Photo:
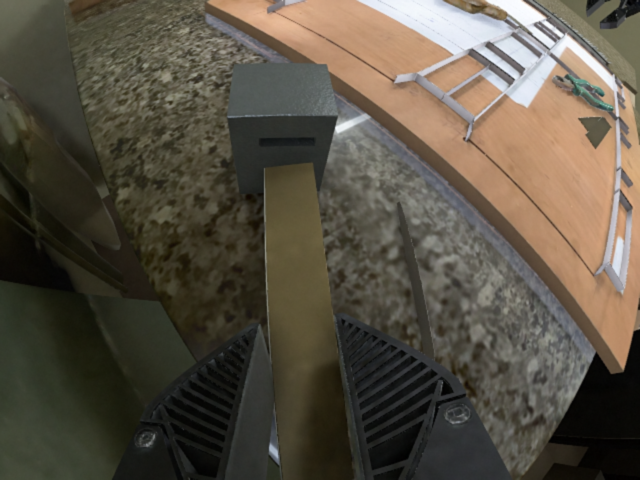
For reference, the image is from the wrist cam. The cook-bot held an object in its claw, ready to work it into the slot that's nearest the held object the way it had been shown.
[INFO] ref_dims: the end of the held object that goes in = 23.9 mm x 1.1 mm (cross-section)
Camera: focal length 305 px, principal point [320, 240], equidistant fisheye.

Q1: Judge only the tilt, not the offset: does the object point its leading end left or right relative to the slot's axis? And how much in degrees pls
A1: right, 0.2°

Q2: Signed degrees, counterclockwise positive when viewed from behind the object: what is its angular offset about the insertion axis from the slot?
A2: +8.1

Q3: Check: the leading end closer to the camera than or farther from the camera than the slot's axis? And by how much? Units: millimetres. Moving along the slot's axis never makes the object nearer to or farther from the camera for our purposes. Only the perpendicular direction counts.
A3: 0 mm

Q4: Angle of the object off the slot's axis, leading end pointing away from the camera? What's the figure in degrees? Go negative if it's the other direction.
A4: 7.6

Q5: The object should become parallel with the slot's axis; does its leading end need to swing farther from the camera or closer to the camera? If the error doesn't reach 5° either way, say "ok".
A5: closer

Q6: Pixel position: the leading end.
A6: [288, 165]

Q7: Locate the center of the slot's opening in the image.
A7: [287, 141]

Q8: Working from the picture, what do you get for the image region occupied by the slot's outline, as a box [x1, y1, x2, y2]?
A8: [258, 137, 316, 146]

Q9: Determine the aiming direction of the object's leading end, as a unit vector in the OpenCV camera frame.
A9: [-0.11, -0.86, 0.50]

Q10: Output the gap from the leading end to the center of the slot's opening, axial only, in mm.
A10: 15 mm

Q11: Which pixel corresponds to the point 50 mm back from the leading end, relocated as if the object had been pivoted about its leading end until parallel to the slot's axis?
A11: [296, 263]

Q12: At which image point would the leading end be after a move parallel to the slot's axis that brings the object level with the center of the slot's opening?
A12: [286, 142]
